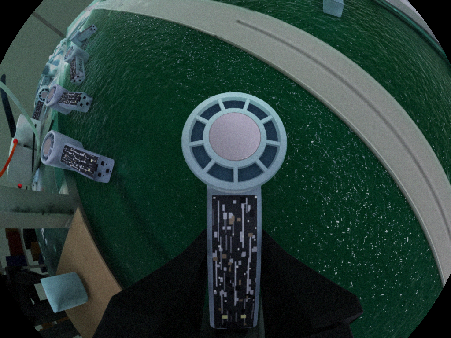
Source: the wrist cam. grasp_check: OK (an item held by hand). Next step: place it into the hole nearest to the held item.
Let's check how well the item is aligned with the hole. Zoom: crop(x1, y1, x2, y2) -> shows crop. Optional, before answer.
crop(110, 138, 310, 338)
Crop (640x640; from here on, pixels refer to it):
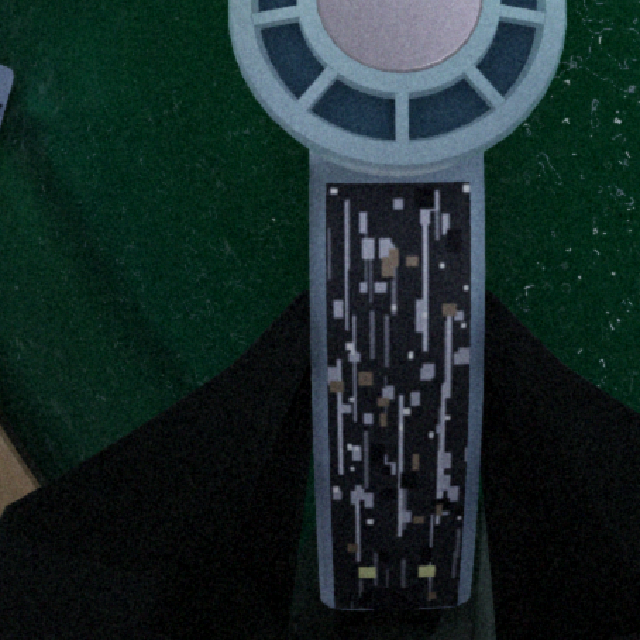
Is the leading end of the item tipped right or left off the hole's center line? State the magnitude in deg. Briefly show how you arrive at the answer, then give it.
Leading end at (394, 570)
50 mm back along its center line: (395, 378)
If it were straight, that would be at (342, 380)
The difference has a component of 50.9 px right
At about 4.97 px/mm, that's 50.9 / 4.97 = 10.2 mm
Its tail end leans asin(10.2 / 50) = 12° that way, so its leading end points left
=> 12° left
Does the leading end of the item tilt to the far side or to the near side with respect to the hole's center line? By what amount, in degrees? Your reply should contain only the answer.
4° to the far side
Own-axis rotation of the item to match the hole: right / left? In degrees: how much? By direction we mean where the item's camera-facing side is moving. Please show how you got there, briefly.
Across its leading end, its midline runs from (324, 569) to (464, 566)
Matched to the hole, that would run from (326, 561) to (464, 574)
So it's rolled about 11° right
=> 11° left
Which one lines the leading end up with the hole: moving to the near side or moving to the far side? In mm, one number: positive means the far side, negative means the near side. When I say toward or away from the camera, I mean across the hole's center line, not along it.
-0.7
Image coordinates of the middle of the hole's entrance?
(372, 599)
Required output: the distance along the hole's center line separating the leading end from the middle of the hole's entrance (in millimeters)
6.9
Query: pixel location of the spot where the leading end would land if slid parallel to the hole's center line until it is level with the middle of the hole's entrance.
(400, 590)
